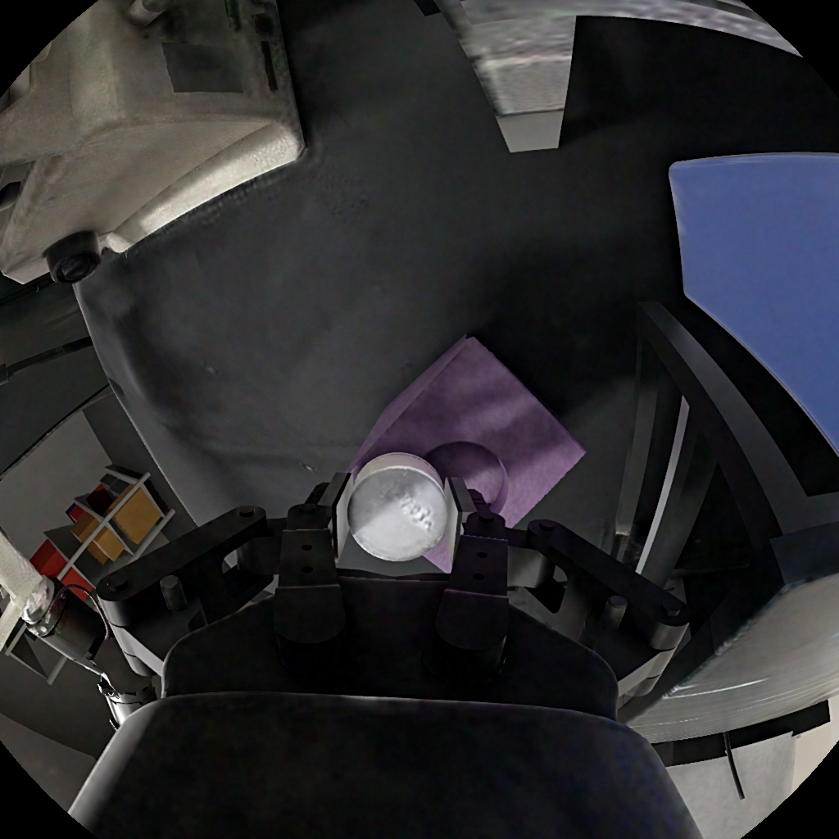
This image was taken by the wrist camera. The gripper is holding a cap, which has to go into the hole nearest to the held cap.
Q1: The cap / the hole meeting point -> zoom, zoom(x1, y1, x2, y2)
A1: zoom(250, 300, 580, 630)
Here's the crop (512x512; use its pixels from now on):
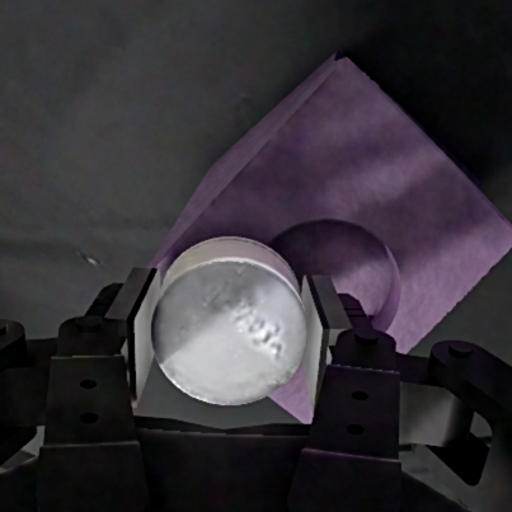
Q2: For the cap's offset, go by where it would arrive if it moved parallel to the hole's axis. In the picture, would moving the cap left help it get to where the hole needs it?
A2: No
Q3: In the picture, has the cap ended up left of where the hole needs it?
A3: Yes
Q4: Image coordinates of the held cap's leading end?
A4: [230, 306]
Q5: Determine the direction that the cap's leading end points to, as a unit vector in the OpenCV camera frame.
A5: [-0.05, -0.11, 0.99]
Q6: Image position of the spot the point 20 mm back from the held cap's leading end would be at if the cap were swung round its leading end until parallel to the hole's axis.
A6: [224, 336]
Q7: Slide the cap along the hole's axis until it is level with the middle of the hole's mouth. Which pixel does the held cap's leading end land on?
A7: [230, 301]
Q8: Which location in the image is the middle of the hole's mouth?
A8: [324, 295]
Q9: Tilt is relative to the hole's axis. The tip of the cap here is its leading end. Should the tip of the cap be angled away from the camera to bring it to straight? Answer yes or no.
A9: no
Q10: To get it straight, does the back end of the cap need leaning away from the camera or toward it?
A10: Away from the camera
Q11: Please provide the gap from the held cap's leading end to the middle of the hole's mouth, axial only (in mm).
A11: 3.6 mm
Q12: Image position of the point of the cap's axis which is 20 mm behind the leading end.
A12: [229, 331]
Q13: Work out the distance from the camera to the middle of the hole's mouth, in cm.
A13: 16.4 cm
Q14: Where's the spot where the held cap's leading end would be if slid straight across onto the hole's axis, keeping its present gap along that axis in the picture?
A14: [325, 299]
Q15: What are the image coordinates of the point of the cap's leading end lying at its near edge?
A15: [225, 236]
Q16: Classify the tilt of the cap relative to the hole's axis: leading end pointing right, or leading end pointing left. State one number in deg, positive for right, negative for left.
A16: -4
